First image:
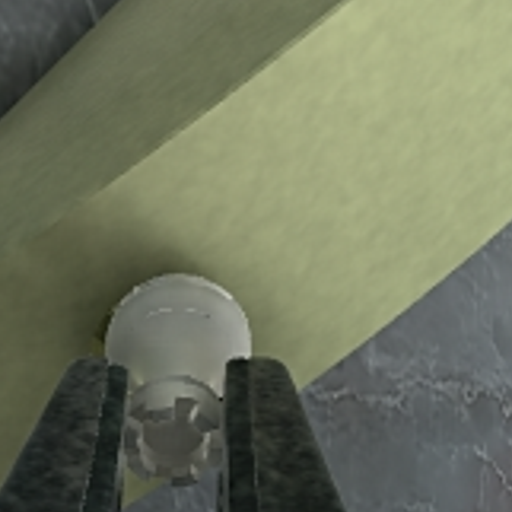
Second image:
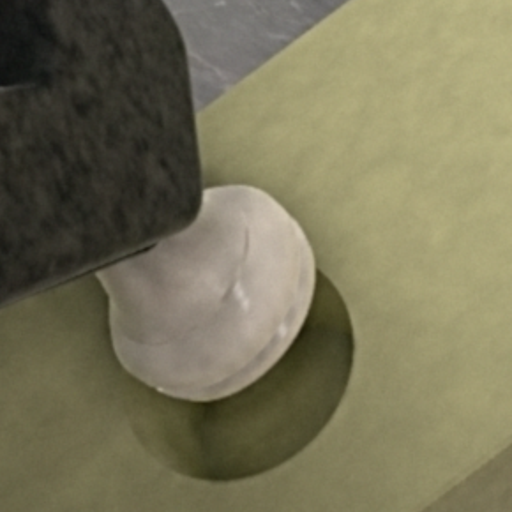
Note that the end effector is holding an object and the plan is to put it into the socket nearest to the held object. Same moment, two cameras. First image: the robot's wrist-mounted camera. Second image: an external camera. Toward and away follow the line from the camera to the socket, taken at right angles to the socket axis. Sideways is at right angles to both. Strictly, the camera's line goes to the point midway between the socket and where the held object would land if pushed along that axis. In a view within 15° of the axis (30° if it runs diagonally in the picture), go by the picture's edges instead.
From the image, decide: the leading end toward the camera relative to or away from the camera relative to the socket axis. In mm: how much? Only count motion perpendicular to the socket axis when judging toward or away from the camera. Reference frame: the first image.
3 mm toward
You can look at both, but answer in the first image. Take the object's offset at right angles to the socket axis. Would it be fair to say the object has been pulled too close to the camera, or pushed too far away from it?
pulled
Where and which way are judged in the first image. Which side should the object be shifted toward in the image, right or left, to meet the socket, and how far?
Left, 2 mm
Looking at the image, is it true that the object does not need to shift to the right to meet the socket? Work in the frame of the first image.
Yes
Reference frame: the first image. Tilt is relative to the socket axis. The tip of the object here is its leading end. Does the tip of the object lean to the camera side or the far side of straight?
It leans to the far side, by 11°.
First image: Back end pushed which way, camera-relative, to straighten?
Away from the camera.
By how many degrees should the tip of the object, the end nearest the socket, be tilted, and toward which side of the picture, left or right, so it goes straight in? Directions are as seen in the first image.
12° to the left
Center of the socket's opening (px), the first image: (169, 347)
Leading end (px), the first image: (178, 333)
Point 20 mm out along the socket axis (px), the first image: (211, 433)
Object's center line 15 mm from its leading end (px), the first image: (175, 388)
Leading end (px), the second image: (230, 307)
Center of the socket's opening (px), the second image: (233, 359)
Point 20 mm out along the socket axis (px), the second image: (121, 247)
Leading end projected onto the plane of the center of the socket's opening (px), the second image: (241, 319)
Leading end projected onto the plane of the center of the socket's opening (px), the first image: (173, 323)
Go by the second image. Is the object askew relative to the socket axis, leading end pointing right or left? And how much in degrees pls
8° right
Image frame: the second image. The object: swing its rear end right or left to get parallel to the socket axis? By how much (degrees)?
8° right
